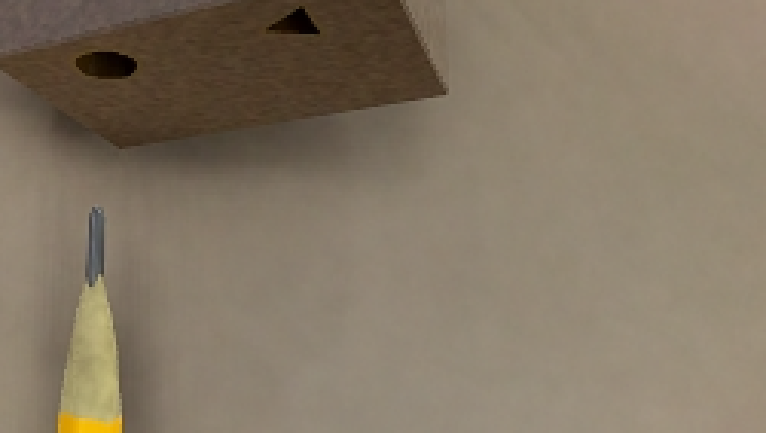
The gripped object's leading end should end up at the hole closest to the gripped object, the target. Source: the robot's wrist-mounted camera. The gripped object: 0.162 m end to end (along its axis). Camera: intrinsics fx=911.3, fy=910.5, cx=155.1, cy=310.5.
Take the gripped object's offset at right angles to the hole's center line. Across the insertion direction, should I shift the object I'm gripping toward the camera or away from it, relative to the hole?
I should shift it toward the camera.
